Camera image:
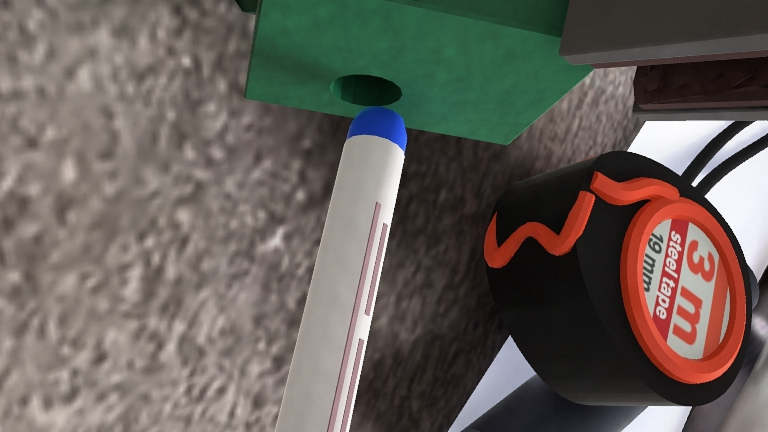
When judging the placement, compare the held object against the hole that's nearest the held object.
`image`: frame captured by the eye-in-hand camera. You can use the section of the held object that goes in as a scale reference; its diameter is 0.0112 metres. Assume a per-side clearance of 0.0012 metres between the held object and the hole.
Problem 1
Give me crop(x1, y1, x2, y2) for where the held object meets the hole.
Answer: crop(250, 60, 520, 330)
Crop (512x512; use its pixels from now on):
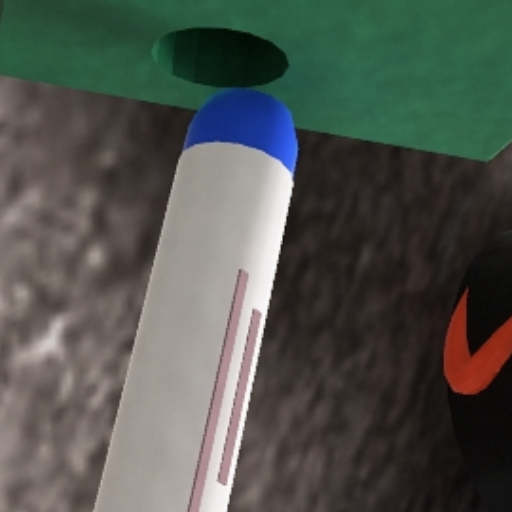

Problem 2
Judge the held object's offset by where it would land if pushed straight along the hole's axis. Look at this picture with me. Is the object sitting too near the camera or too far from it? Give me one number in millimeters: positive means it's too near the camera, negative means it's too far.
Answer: -2 mm

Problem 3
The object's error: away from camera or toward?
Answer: Away from the camera.

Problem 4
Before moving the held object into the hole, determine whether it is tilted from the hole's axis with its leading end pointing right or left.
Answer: Right

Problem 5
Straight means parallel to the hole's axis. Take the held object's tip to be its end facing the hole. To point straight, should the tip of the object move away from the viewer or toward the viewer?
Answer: toward

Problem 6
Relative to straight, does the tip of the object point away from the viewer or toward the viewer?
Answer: away
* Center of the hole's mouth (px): (220, 58)
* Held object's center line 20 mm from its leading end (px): (212, 276)
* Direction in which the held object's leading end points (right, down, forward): [0.19, -0.90, 0.40]
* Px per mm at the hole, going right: 10.1
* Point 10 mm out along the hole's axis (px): (210, 152)
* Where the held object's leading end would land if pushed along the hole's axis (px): (254, 71)
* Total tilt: 10°
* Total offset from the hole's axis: 4 mm
